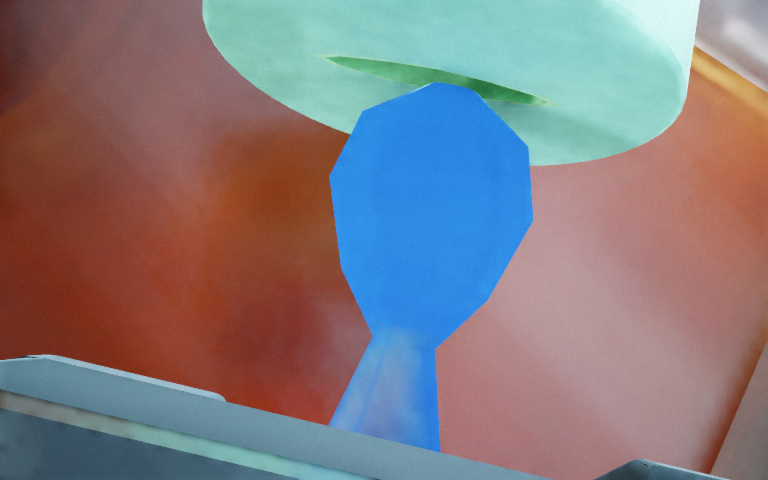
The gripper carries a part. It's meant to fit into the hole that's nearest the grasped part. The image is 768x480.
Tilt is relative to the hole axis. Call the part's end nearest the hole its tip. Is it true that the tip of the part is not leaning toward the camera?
No
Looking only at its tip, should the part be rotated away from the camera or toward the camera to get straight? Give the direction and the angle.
Away from the camera, 2.2°
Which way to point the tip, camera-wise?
Away from the camera.
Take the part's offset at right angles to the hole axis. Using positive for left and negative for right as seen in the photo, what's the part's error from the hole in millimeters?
-3 mm
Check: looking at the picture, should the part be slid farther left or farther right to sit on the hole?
Farther left
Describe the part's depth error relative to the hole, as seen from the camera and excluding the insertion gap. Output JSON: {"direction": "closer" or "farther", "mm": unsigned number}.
{"direction": "closer", "mm": 2}
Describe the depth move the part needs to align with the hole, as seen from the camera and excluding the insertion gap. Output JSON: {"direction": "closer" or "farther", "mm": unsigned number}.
{"direction": "farther", "mm": 2}
